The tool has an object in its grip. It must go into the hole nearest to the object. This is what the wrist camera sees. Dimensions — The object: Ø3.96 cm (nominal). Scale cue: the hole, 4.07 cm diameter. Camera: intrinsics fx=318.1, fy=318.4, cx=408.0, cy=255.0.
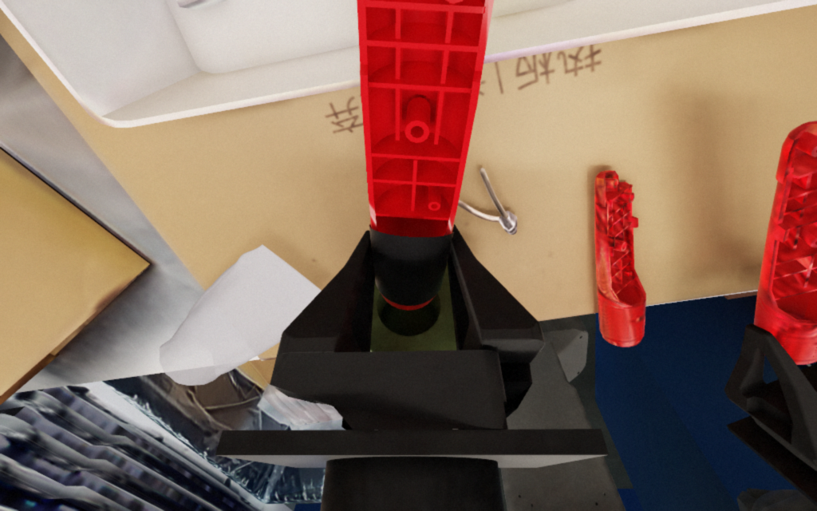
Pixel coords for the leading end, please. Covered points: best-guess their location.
(408, 284)
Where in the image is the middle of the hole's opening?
(408, 304)
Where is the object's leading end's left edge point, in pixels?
(379, 283)
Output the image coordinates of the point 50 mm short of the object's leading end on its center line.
(411, 229)
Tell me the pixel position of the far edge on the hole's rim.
(408, 275)
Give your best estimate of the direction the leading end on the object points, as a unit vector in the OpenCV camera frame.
[-0.03, 0.59, 0.80]
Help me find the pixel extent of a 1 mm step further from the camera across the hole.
1.5
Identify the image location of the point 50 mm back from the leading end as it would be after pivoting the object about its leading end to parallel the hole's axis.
(408, 237)
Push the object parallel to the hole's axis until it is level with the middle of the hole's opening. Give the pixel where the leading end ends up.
(408, 295)
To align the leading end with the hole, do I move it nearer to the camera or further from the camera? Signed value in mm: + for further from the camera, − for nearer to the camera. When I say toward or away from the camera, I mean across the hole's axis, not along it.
-6.4
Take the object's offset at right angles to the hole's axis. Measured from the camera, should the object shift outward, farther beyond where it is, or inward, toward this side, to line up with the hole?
Inward
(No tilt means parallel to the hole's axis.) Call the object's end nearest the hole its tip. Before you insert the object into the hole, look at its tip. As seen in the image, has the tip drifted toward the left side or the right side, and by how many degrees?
The left side, 2 degrees
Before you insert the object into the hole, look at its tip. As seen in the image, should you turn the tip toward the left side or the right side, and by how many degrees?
The right side, 2 degrees
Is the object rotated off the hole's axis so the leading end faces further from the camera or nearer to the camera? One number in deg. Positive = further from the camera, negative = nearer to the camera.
-6
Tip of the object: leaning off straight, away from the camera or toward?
Toward
